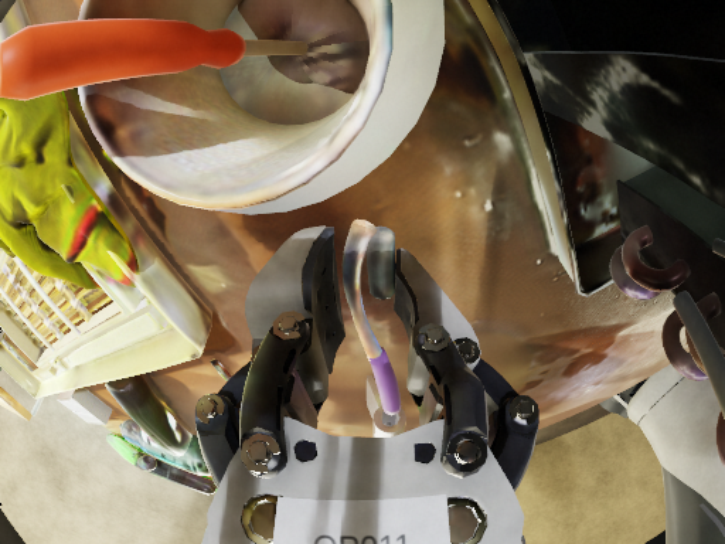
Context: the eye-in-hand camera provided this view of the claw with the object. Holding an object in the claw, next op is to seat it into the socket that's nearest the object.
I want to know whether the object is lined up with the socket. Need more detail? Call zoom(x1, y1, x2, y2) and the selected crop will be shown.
zoom(320, 340, 470, 490)
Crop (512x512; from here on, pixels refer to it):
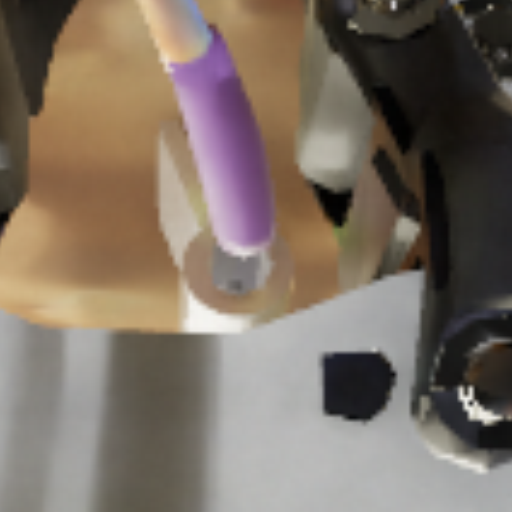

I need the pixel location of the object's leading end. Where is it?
(245, 229)

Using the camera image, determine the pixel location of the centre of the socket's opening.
(238, 265)

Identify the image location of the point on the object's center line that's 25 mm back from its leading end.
(233, 168)

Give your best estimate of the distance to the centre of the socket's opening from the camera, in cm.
24.6 cm

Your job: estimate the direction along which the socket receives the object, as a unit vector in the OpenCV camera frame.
[0.01, 0.80, 0.60]

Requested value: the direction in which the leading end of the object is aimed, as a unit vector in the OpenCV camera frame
[0.16, 0.77, 0.61]

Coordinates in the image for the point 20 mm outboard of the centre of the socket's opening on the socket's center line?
(243, 221)

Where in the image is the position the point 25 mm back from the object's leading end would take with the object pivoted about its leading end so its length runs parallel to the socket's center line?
(253, 164)

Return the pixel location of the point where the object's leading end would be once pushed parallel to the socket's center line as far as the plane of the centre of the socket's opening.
(239, 276)

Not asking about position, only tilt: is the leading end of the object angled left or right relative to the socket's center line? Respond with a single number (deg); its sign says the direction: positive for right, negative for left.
7.9

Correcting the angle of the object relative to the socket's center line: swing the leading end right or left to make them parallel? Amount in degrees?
7.9° left

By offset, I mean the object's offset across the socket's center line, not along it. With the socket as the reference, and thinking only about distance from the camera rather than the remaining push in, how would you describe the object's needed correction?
Further from the camera

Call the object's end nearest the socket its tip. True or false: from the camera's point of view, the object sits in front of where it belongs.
True

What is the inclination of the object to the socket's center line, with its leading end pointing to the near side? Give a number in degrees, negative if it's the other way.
-2.6

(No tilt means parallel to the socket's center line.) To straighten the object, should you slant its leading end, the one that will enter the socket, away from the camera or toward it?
toward
